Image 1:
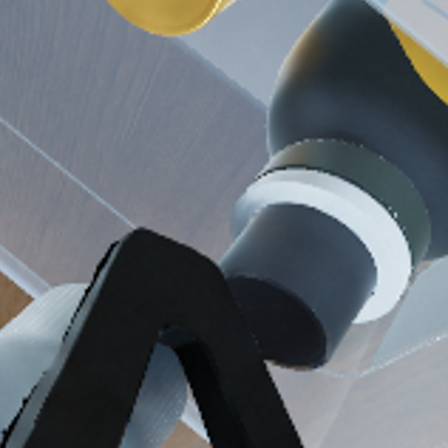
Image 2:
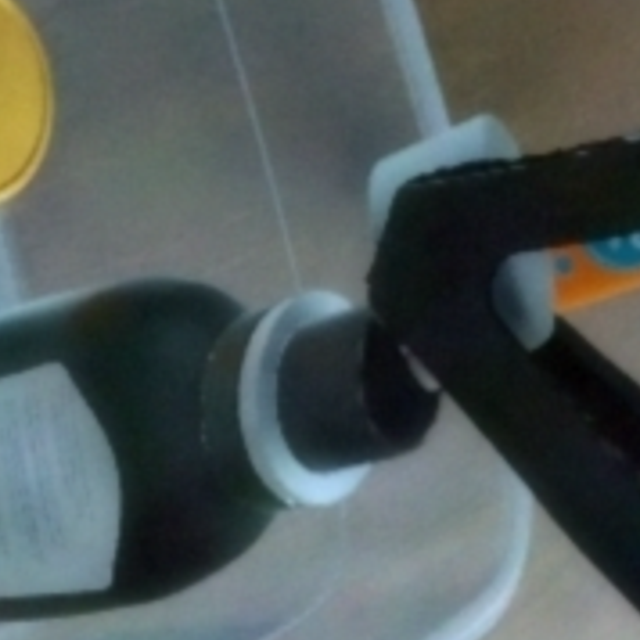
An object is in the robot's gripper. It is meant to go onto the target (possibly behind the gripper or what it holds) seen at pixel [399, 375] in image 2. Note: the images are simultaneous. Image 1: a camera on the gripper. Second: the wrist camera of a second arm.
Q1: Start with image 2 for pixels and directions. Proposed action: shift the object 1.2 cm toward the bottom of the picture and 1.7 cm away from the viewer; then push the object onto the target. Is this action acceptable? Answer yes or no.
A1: No. Tilt the object's back end 5 degrees toward the bottom of the picture and 23 degrees toward the viewer, pivoting on its leading end. Then make that move, and slide it straight on.
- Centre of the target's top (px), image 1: (265, 320)
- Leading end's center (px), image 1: (102, 366)
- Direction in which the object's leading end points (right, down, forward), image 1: [0.46, -0.46, 0.76]
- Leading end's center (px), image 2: (410, 274)
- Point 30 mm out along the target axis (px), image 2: (568, 325)
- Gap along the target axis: 1.7 cm
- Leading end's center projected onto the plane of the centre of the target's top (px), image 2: (316, 305)
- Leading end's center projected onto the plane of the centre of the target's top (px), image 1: (161, 294)
